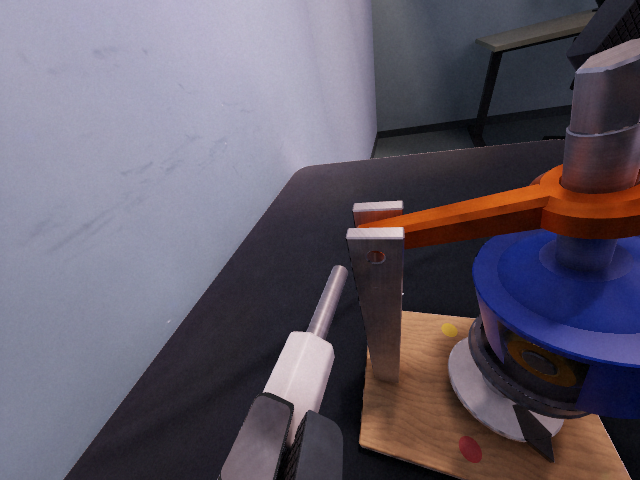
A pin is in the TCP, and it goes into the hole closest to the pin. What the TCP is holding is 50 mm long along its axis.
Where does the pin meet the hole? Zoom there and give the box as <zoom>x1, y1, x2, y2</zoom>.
<zoom>300, 220, 430, 350</zoom>
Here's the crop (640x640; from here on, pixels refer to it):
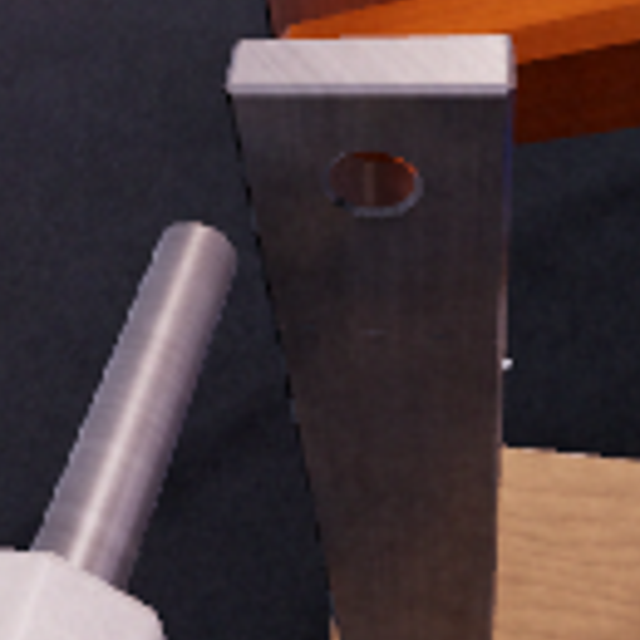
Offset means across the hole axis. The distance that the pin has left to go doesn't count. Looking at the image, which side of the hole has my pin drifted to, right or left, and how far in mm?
Left, 11.7 mm
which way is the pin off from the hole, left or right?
left
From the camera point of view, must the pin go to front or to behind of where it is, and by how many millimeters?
To front, 2.4 mm
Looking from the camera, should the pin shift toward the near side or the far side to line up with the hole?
Near side
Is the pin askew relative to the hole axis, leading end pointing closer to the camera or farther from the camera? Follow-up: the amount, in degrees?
1.3° farther
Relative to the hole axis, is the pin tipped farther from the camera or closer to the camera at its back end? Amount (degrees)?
1.3° closer
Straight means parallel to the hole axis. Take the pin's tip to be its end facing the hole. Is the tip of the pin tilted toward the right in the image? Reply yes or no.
yes
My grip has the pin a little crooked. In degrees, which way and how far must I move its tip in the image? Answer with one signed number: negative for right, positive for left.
5.8°
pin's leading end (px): (202, 242)
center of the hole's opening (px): (371, 183)
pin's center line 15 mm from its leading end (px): (138, 410)
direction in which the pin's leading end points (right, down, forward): [0.35, -0.65, 0.67]
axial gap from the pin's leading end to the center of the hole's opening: 6.7 mm
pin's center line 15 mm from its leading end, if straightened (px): (160, 419)
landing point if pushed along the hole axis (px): (217, 176)
